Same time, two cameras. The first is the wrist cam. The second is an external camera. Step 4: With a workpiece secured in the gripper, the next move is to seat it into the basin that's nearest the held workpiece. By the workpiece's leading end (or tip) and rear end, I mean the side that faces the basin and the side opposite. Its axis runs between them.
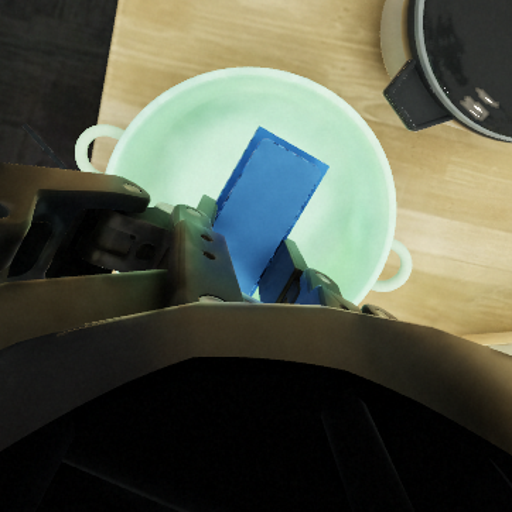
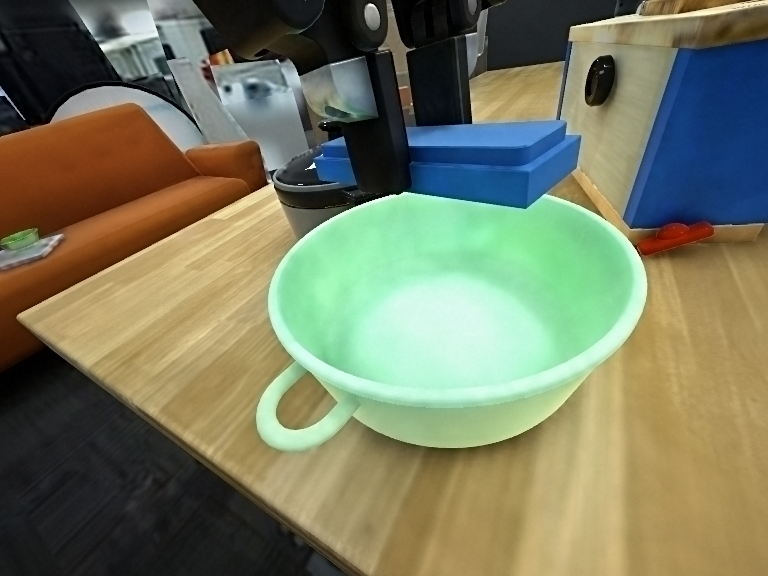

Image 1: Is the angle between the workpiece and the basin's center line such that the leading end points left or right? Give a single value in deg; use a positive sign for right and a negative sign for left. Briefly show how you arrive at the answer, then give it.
Leading end at x=235, y=241
10 mm back along its center line: x=234, y=250
If it were straight, that would be at x=234, y=251
The difference has a component of 0.5 px right
At about 2.52 px/mm, that's 0.5 / 2.52 = 0.2 mm
Its rear end leans asin(0.2 / 10) = 1° that way, so its leading end points left
=> -1
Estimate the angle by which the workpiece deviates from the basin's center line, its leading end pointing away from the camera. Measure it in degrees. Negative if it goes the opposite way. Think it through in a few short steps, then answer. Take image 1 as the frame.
If it were straight, the workpiece would be seen about 23° from end-on
It's seen about 20° from end-on
Its rear end leans 23 - 20 = 3° toward the camera, so its leading end points away from the camera
=> 3
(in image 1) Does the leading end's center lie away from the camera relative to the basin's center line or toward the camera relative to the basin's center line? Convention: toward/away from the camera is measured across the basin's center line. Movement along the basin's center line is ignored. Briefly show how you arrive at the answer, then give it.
Image 1: leading end at x=235, y=241, basin at x=248, y=218
Image 2: leading end at x=422, y=175, basin at x=435, y=249
Let g be the gap along the axis, d the offset away from image 1's camera, and s the offset to the right in image 1
s ≈ -5.8 mm
In image 1 it looks 9.9 mm out along the axis: 0.33 g + 0.94 d + 0.04 s = 9.9
In image 2 it looks 28.1 mm out along the axis: 0.86 g - 0.12 d + 0.5 s = 28.1
Solving: g = 35.8 mm, d = -1.8 mm
=> toward
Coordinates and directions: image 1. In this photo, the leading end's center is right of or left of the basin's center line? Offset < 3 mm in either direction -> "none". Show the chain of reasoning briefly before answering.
Leading end at x=235, y=241, basin at x=248, y=218
Gap along the axis ≈ 35.9 mm
Pushed straight in, it lands at x=237, y=214
Its miss has a component of 11.2 px left
Scale that way ≈ 1.92 px/mm
Offset = 11.2 / 1.92 = 5.8 mm
=> left
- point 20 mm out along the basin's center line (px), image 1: x=248, y=232
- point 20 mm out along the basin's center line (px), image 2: x=432, y=208
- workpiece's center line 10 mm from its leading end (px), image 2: x=418, y=147
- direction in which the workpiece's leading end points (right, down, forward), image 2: [0.19, 0.80, 0.57]
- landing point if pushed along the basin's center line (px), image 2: x=428, y=256
